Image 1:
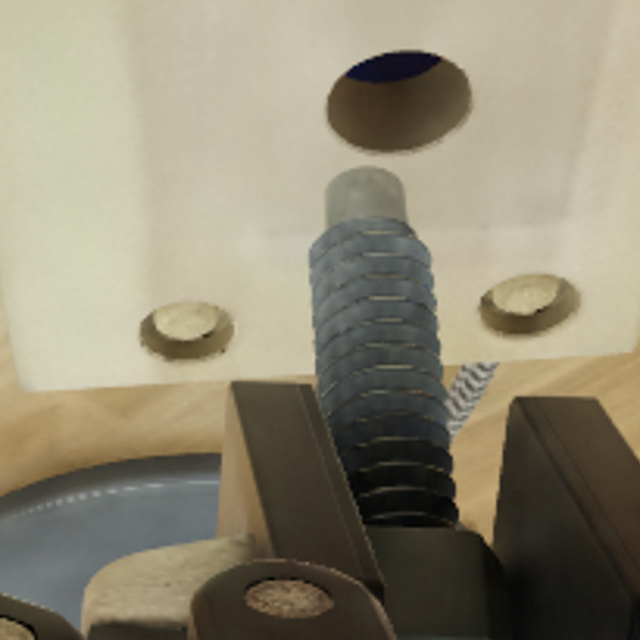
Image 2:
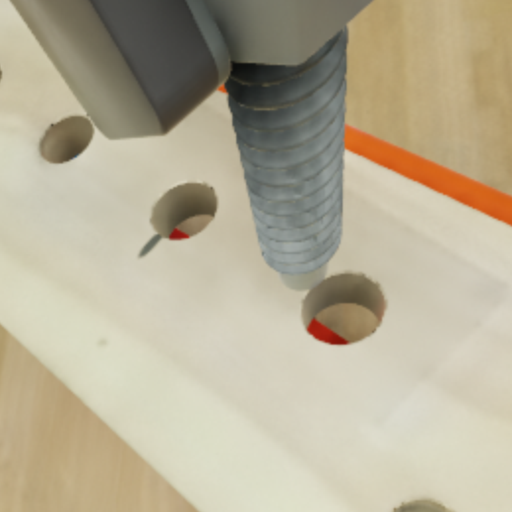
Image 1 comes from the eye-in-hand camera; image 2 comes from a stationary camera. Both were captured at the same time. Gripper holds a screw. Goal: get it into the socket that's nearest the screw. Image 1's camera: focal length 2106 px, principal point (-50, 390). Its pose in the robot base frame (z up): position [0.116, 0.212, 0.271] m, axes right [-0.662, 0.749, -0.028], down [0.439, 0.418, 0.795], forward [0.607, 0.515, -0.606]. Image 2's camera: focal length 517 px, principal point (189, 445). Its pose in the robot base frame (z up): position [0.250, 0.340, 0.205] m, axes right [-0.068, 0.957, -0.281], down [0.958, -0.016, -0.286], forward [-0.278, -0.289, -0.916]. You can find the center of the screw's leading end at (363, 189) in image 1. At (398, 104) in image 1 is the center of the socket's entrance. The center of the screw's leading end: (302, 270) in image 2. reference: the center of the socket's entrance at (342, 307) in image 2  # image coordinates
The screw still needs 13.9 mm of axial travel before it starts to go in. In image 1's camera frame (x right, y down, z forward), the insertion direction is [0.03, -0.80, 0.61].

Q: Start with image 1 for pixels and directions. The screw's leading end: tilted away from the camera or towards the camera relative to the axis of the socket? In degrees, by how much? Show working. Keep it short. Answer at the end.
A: If it were straight, the screw would be seen about 48° from end-on
It's seen about 51° from end-on
Its tail end leans 51 - 48 = 3° away from the camera, so its leading end points towards the camera
So: 3 deg towards

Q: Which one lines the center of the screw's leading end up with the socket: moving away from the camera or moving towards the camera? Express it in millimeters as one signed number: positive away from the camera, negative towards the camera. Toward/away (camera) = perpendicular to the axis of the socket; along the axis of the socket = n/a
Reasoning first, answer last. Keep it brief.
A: Image 1: leading end at (363, 189), socket at (398, 104)
Image 2: leading end at (302, 270), socket at (342, 307)
Let g be the gap along the axis, d the offset away from image 1's camera, and s the offset to the right in image 1
s ≈ -4.3 mm
In image 1 it looks 7.2 mm out along the axis: 0.72 g + 0.7 d + 0.01 s = 7.2
In image 2 it looks 5.9 mm out along the axis: 0.51 g - 0.48 d + 0.71 s = 5.9
Solving: g = 13.9 mm, d = -3.9 mm
So: +3.9

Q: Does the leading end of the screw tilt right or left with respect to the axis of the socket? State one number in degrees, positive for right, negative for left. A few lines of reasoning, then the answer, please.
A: Leading end at (363, 189)
30 mm back along its center line: (386, 461)
If it were straight, that would be at (395, 450)
The difference has a component of 10.6 px left
At about 12.0 px/mm, that's 10.6 / 12.0 = 0.9 mm
Its tail end leans asin(0.9 / 30) = 2° that way, so its leading end points right
So: +2

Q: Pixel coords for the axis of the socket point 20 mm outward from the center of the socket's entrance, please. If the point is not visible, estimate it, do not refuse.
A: (420, 259)

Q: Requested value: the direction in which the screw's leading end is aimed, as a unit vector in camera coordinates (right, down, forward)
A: [0.04, -0.83, 0.56]

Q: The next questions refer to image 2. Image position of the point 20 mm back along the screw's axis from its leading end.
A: (293, 174)

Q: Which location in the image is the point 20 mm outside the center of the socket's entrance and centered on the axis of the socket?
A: (341, 230)

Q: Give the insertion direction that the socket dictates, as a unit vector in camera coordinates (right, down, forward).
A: [0.28, 0.29, 0.92]

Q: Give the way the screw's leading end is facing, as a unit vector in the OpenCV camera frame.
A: [0.26, 0.23, 0.94]

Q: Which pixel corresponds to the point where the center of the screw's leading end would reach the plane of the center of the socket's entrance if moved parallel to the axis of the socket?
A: (309, 317)

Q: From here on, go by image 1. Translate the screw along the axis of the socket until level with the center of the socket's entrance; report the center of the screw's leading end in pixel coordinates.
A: (350, 84)

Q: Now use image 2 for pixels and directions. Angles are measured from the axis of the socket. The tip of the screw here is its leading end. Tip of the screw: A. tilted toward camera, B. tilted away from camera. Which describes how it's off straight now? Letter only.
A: B

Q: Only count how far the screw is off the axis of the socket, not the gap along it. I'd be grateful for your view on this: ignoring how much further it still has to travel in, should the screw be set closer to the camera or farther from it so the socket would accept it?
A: farther

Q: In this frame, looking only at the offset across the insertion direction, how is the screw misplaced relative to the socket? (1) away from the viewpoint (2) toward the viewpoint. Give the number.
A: 2
